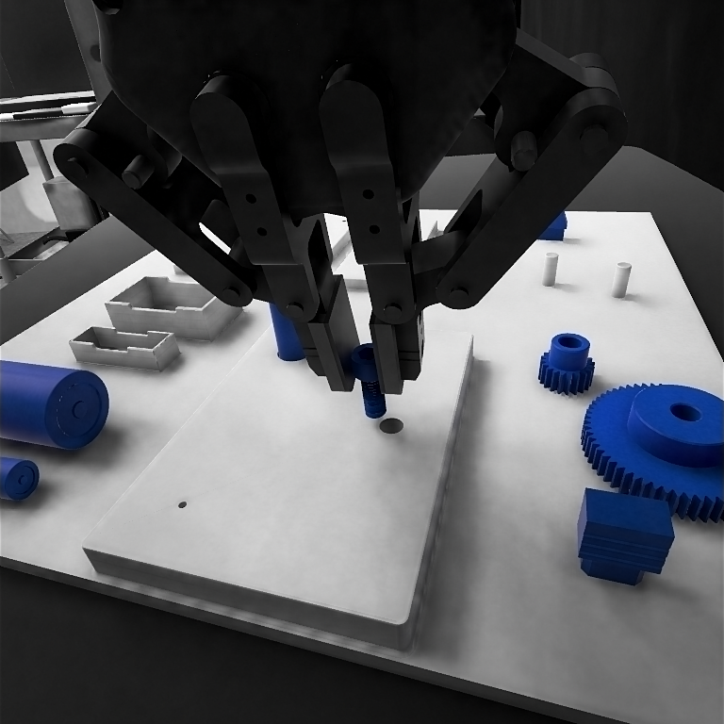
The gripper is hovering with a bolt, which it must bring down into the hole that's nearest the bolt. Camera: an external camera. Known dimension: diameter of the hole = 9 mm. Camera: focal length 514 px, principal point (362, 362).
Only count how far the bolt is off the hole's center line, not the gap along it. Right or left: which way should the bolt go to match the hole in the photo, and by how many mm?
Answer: Right, 5.6 mm

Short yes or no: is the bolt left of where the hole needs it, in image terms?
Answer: Yes

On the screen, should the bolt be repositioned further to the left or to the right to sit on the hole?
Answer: It should be repositioned further to the right.

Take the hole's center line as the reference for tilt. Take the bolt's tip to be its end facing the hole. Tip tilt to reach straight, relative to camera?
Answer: 4.8° toward the camera.

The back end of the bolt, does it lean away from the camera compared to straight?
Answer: No

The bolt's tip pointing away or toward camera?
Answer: away

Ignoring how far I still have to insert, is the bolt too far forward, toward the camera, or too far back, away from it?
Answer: It's too far back.

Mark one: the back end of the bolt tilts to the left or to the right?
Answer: left

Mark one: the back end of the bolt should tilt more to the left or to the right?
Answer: right
